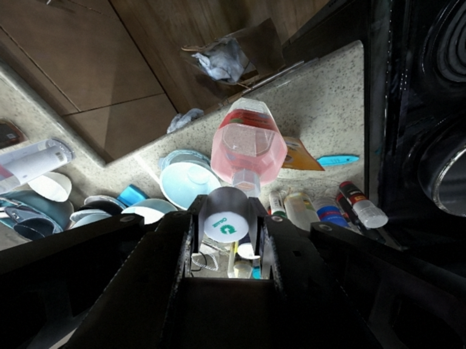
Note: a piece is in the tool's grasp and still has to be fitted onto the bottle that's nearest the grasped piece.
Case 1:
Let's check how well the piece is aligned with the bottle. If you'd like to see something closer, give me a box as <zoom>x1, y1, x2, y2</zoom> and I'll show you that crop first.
<zoom>170, 150, 280, 260</zoom>
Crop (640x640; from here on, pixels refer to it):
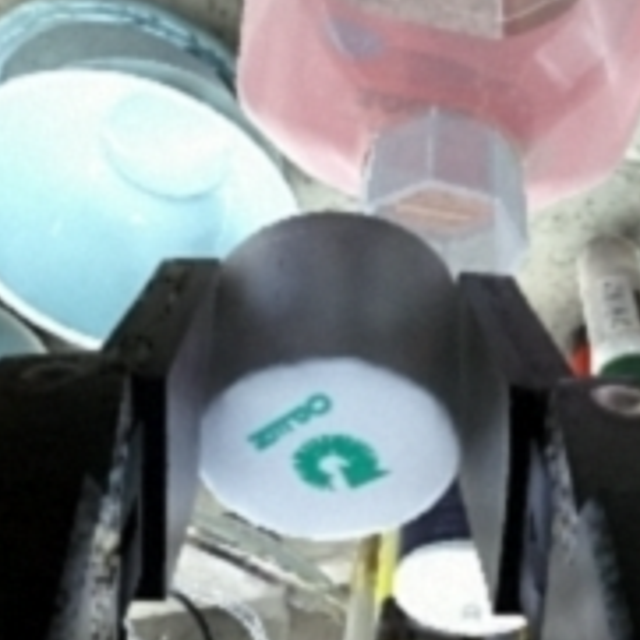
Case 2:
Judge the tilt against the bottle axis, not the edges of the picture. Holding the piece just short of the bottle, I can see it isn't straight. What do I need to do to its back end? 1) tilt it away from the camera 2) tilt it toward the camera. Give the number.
1
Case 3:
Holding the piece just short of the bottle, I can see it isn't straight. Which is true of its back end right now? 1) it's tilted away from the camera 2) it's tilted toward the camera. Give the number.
2
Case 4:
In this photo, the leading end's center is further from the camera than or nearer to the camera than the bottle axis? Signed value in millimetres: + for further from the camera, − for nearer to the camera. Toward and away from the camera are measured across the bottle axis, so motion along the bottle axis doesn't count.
-4.5
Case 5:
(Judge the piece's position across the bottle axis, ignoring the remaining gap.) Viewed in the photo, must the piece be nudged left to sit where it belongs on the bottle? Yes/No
No
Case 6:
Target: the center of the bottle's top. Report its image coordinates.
(437, 251)
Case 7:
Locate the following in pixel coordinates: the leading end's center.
(334, 312)
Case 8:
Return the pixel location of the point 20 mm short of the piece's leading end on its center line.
(329, 432)
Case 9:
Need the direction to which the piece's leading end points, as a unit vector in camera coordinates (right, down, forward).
[0.00, -0.50, 0.87]
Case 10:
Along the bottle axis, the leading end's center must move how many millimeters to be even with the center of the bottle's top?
19.4 mm
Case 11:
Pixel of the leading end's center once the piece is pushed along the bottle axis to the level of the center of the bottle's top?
(351, 218)
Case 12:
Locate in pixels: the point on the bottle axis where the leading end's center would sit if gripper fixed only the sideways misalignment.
(432, 348)
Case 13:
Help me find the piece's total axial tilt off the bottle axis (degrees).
7.0 deg
